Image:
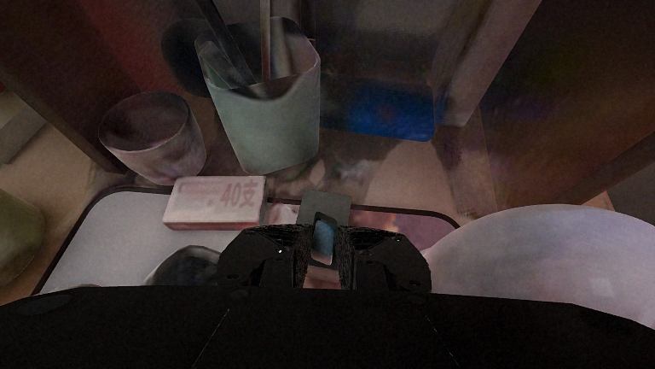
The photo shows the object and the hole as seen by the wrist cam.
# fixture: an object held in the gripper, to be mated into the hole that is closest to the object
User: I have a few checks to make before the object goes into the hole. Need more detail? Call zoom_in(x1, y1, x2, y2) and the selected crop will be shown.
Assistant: zoom_in(250, 200, 380, 330)
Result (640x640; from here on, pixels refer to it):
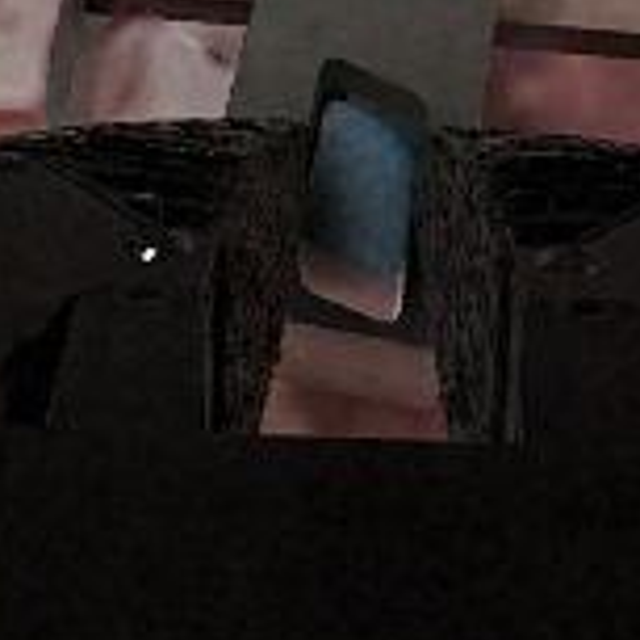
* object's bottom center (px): (360, 238)
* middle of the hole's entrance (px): (366, 149)
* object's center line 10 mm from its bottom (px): (362, 203)
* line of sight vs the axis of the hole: 22°
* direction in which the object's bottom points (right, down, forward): [-0.03, 0.59, 0.81]
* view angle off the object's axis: 23°
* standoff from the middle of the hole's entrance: 6.2 mm
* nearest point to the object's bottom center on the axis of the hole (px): (366, 130)
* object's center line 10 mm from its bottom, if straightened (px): (361, 209)
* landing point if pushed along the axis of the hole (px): (360, 254)
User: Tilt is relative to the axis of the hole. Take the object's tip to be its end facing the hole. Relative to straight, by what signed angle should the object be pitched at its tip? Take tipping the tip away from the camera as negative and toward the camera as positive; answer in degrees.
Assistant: -4°
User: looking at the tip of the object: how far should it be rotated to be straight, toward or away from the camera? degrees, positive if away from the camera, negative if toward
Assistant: +4°
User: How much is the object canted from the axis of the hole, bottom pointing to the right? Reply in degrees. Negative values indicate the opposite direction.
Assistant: -1
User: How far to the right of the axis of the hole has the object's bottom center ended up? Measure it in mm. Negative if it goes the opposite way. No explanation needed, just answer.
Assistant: -0.4
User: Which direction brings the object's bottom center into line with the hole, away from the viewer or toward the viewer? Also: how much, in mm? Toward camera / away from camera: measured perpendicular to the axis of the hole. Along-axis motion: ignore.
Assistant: 14.1 mm away
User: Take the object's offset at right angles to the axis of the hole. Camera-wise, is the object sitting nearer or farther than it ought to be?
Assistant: nearer
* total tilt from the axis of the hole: 4°
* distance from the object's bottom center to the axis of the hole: 14.1 mm
